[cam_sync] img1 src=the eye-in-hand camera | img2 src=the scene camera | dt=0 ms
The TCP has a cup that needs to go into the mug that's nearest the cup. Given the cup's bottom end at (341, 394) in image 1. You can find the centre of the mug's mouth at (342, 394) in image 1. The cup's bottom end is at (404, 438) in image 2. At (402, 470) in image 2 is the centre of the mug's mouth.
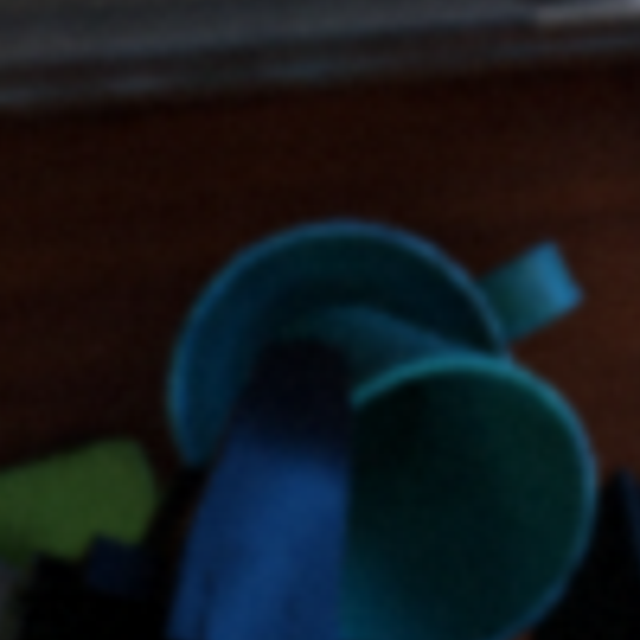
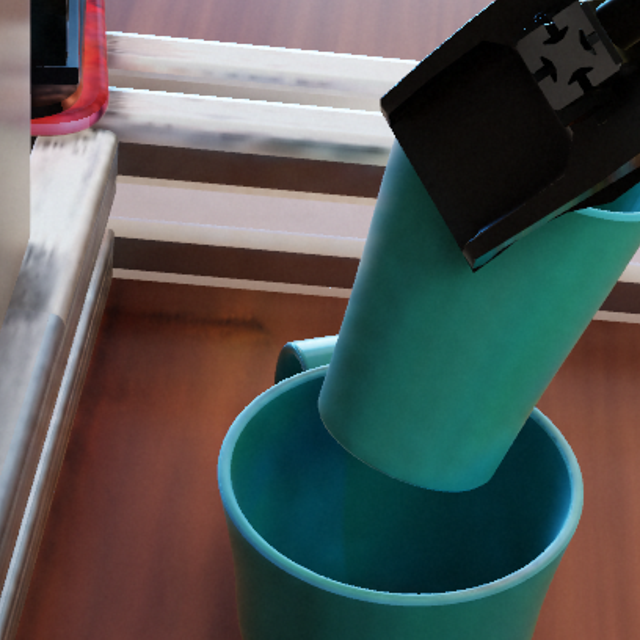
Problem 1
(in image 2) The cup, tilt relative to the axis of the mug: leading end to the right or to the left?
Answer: left
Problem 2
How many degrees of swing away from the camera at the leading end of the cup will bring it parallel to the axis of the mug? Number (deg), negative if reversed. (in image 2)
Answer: 13
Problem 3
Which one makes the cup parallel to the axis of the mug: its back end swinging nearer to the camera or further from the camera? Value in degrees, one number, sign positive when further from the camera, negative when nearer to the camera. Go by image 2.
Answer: -13
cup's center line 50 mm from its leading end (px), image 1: (435, 510)
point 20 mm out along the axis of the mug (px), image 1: (343, 399)
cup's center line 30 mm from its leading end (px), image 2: (478, 276)
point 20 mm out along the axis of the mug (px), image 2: (414, 371)
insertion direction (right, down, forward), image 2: [-0.12, 0.83, 0.55]
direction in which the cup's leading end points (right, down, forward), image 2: [-0.39, 0.86, 0.33]
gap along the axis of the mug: 7 mm
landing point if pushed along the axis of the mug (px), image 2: (400, 471)
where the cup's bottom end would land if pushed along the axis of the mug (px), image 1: (340, 393)
